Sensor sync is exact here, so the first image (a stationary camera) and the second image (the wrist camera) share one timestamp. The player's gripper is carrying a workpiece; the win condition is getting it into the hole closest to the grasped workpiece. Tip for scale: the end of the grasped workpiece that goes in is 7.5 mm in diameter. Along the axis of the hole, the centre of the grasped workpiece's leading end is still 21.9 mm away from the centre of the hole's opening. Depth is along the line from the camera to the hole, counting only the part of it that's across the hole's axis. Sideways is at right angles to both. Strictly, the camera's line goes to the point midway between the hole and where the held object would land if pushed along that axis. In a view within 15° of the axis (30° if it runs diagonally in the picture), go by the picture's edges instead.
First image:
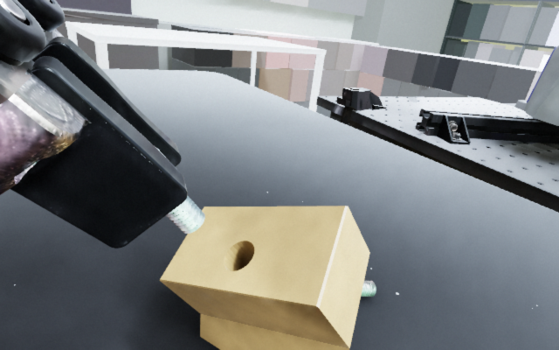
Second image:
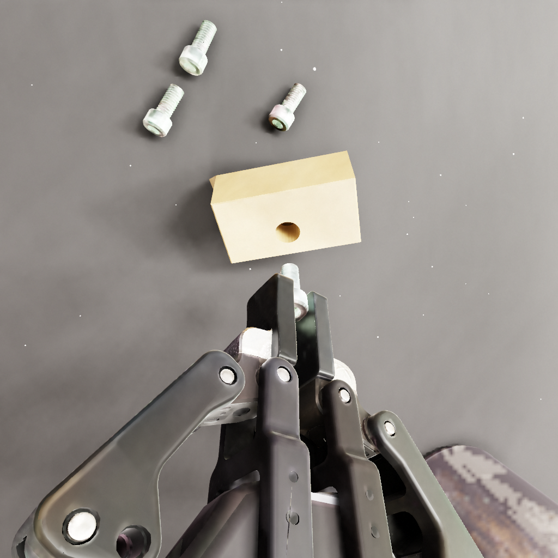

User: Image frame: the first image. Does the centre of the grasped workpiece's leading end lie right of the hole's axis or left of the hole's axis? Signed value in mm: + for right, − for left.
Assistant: -3.3
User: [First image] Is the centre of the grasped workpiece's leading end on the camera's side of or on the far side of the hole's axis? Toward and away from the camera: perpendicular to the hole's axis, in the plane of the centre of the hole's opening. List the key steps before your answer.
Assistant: The first image: leading end at (193, 222), hole at (238, 255)
The second image: leading end at (289, 270), hole at (287, 232)
Let g be the gap along the axis, d the offset away from the first image's camera, and s the offset to the right in the first image
s ≈ -3.3 mm
In the first image it looks 15.3 mm out along the axis: 0.74 g + 0.68 d + 0.01 s = 15.3
In the second image it looks -0.1 mm across the axis (right is positive): -0.93 d + 0.37 s = -0.1
Solving: g = 21.8 mm, d = -1.2 mm
Answer: Camera's side
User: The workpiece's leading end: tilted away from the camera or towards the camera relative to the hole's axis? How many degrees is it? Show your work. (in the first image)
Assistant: If it were straight, the workpiece would be seen about 56° from end-on
It's seen about 55° from end-on
Its back end leans 56 - 55 = 1° towards the camera, so its leading end points away from the camera
Answer: Away, 1 degree
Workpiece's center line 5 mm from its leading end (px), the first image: (182, 211)
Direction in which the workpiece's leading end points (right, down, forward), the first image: [0.43, 0.67, 0.61]
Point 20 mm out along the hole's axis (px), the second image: (289, 260)
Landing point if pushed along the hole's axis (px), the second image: (287, 238)
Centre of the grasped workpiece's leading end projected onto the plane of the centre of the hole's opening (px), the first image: (233, 264)
